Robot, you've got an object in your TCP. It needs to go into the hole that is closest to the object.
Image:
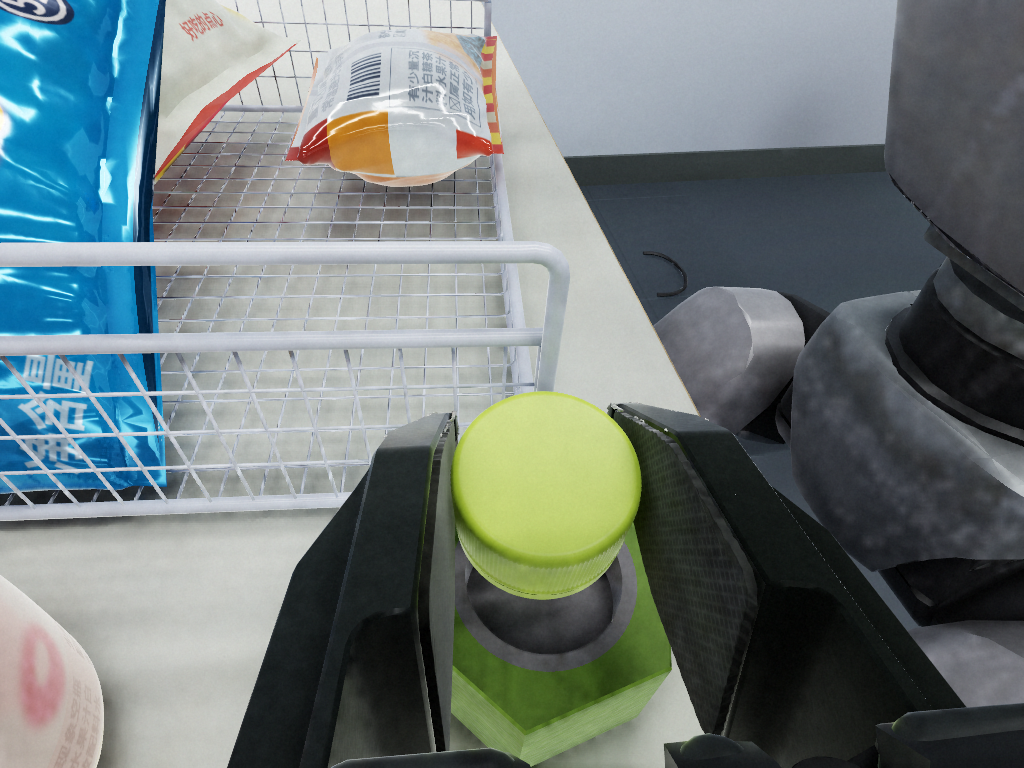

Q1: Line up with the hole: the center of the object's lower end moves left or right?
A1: Right
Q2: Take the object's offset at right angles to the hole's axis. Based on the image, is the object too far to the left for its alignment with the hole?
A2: Yes
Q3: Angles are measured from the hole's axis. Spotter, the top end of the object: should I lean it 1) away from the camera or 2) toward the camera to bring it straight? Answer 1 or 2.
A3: 1
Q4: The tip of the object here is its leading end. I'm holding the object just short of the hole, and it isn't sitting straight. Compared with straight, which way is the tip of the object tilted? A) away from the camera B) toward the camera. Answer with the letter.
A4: A
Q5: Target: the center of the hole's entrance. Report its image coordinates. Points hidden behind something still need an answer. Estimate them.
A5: (543, 572)
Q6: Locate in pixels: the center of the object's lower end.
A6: (539, 513)
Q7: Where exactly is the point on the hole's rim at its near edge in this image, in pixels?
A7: (530, 652)
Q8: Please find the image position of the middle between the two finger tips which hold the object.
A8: (532, 411)
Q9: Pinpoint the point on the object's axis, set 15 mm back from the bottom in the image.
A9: (545, 477)
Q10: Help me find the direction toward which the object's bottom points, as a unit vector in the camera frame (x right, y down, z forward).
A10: [-0.02, 0.56, 0.83]
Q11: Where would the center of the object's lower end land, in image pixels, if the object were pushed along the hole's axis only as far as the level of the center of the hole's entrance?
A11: (531, 568)
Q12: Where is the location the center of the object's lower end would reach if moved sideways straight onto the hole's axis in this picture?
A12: (554, 516)
